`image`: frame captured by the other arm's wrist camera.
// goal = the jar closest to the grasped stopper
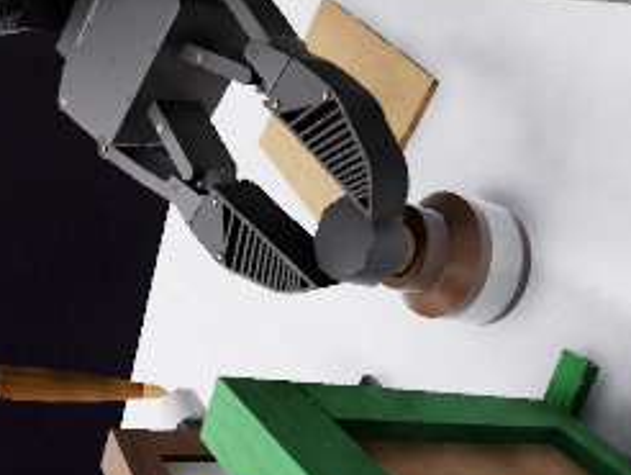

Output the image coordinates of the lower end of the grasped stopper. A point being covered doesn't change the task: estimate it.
(396, 249)

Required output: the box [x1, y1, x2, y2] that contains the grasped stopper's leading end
[377, 224, 416, 275]

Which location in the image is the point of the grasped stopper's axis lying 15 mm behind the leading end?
(369, 243)

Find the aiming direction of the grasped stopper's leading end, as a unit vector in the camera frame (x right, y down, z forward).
[0.81, 0.05, 0.58]

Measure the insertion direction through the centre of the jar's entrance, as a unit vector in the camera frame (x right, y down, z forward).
[0.88, 0.06, 0.47]

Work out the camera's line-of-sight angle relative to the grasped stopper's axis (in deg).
43.4

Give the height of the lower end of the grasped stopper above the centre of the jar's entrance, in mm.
2.8

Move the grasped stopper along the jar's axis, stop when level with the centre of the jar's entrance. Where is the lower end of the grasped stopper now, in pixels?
(401, 250)

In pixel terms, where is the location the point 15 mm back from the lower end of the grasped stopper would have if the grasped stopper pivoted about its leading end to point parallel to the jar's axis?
(365, 243)

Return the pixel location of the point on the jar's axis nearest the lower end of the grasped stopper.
(392, 244)

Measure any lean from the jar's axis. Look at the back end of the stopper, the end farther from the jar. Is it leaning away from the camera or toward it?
Toward it

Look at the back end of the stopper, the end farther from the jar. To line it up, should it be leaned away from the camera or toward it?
Away

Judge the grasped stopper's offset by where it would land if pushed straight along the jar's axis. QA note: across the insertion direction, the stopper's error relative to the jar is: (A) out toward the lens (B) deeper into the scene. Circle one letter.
A

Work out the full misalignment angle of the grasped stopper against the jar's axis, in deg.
7.4
